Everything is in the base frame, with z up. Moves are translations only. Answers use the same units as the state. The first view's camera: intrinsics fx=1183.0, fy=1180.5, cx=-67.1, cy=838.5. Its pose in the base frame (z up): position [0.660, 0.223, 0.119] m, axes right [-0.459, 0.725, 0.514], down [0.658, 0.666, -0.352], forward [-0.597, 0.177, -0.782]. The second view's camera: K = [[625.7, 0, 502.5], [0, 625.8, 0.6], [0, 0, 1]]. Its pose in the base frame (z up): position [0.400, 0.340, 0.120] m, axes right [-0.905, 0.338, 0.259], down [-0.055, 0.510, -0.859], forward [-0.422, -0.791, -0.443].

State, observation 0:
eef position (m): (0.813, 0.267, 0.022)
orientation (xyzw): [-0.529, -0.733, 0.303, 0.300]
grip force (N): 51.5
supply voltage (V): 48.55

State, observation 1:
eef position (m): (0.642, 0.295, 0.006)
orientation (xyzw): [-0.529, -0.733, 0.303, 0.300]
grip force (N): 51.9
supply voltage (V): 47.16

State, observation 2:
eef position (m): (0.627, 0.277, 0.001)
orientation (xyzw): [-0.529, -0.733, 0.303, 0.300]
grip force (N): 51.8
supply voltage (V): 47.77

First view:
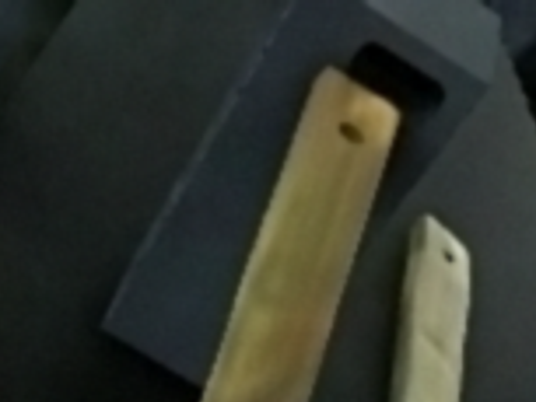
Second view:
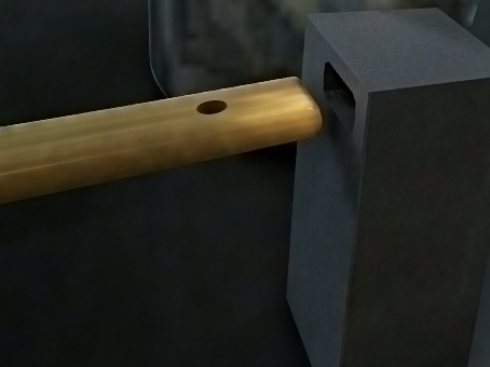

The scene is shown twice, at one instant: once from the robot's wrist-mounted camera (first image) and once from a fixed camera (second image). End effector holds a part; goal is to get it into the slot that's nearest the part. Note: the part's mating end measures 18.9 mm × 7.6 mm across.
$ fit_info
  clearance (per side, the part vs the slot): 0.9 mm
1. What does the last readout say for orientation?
[-0.529, -0.733, 0.303, 0.300]

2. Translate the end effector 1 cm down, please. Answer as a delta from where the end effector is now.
(0.000, 0.000, -0.010)

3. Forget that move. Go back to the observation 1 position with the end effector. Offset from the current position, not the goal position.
(0.015, 0.018, 0.005)
